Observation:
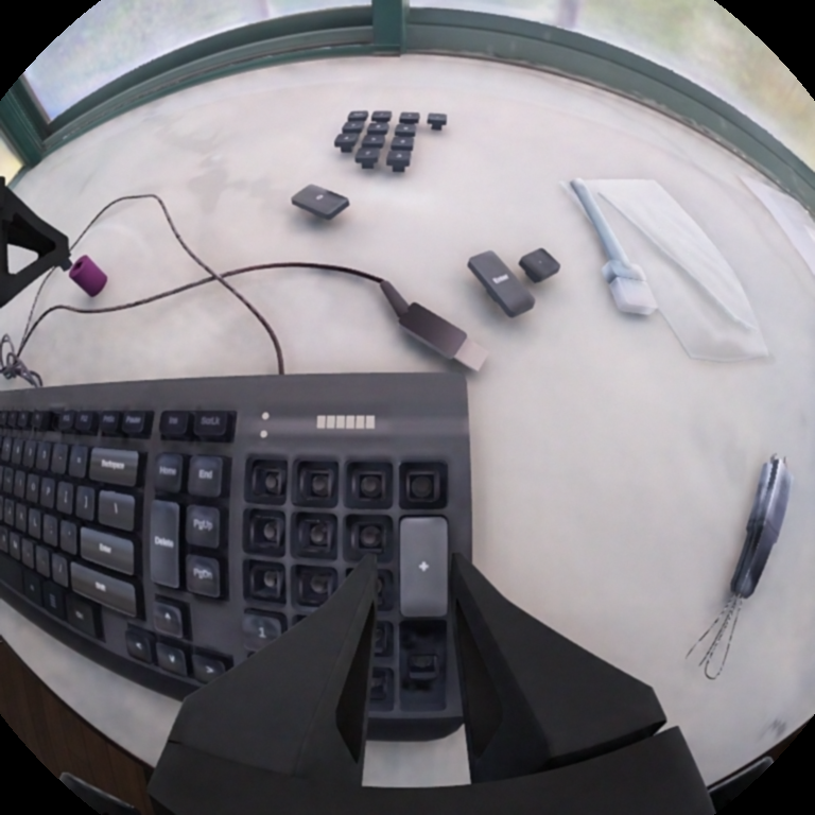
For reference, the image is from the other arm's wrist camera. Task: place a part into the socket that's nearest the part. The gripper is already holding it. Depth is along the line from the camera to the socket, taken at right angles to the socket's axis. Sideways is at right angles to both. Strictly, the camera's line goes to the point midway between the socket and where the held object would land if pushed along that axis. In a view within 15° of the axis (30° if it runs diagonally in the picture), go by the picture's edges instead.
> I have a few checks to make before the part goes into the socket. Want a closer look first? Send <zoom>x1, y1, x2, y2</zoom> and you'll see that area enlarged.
<zoom>20, 230, 130, 340</zoom>
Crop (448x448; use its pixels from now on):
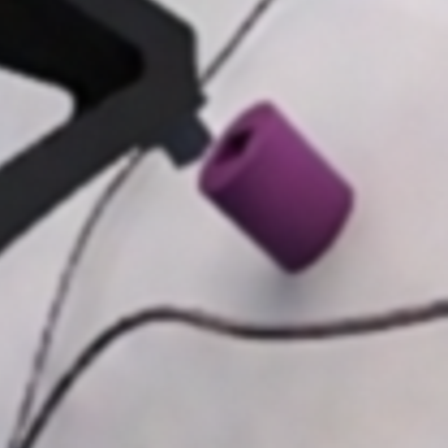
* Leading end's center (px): (196, 154)
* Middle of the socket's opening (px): (234, 146)
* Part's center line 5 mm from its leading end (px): (182, 134)
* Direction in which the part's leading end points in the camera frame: [0.01, 0.46, 0.89]
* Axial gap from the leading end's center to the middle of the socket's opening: 4.9 mm
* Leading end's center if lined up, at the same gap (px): (219, 130)
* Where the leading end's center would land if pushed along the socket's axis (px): (212, 170)
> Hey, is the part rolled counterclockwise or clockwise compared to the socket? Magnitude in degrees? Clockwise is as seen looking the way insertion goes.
Hard to tell from this view: probably between 15° clockwise and 26° counterclockwise. A closer look or another angle would help.
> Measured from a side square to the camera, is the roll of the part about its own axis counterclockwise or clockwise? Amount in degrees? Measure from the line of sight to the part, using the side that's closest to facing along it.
Can't tell exactly from this view: probably between 9° counterclockwise and 50° counterclockwise. I'd look again from closer, or from another side.
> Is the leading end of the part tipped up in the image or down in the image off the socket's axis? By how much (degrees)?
Down, 7°
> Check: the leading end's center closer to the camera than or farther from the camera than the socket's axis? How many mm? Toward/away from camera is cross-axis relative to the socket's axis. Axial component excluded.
Hard to tell from this view: probably between 3.0 mm closer and 7.0 mm farther. I'd look again from closer, or from another side.
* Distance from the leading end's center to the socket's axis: 6.0 mm
